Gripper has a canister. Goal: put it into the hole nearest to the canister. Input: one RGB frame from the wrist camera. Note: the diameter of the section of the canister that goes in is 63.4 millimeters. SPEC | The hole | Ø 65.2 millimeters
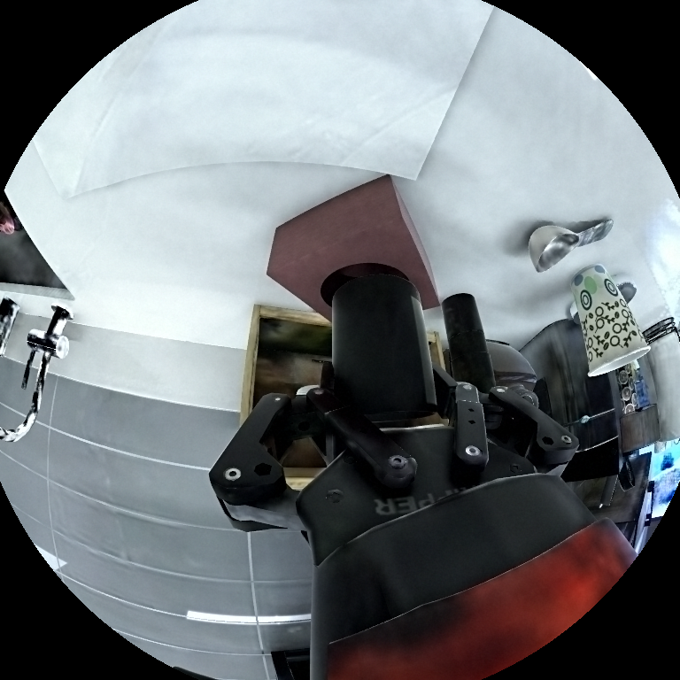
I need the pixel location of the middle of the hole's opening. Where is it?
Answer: (366, 292)

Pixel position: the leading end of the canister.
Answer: (375, 299)

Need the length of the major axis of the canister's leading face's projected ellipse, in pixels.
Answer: 86 px

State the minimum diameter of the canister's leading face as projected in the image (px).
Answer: 46 px

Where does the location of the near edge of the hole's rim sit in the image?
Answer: (362, 263)

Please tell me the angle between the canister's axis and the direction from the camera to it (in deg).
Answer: 58.2 degrees

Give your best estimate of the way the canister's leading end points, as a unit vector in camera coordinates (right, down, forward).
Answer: [-0.02, -0.92, 0.39]

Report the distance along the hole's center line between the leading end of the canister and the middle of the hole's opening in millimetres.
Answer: 4.1 mm

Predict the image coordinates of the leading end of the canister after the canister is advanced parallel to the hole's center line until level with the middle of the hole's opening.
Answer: (375, 294)

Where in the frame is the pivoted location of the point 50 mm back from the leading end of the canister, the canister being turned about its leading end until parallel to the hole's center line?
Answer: (381, 365)

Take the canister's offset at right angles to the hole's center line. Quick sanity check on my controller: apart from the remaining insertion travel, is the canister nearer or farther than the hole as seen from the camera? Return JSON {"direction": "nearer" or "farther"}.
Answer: {"direction": "farther"}

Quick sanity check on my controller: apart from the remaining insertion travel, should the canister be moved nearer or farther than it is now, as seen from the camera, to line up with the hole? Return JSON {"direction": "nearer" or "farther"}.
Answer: {"direction": "nearer"}
